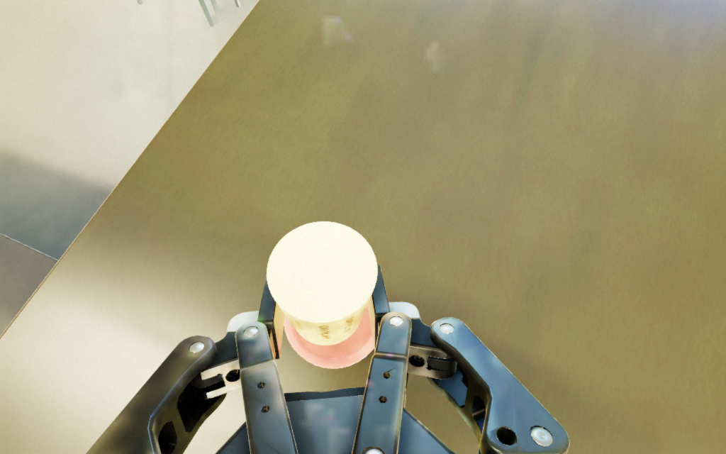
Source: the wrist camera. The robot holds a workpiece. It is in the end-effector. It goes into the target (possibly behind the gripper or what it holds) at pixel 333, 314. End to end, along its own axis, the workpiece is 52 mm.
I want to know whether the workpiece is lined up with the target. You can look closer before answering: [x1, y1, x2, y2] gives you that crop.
[250, 220, 450, 420]
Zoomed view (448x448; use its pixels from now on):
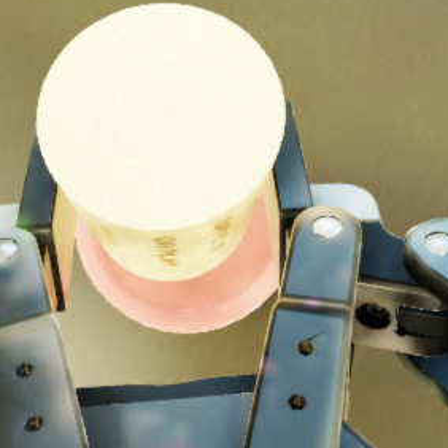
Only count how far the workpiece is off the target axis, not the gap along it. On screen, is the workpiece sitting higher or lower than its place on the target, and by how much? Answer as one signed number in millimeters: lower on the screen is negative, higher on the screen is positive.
+2 mm
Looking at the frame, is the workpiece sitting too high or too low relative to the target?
Too high
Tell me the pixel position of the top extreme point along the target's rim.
(189,118)
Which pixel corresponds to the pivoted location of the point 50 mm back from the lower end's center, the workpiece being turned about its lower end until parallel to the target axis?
(142,145)
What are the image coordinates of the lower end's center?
(171,201)
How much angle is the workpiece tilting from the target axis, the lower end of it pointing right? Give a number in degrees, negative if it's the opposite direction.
-4
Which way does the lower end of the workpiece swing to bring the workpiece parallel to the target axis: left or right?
right
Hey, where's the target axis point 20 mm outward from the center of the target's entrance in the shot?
(178,192)
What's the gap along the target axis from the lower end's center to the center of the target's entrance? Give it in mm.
Unclear when looking along the axis: about 0 to 7 mm. A look from the side would help.
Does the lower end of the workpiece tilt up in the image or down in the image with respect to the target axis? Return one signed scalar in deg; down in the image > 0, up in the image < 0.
7
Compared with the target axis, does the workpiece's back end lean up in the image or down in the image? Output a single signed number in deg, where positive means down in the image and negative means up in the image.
-7
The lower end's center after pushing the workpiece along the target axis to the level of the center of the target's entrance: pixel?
(173,204)
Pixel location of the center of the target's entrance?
(187,211)
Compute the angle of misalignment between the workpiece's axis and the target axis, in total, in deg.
8°
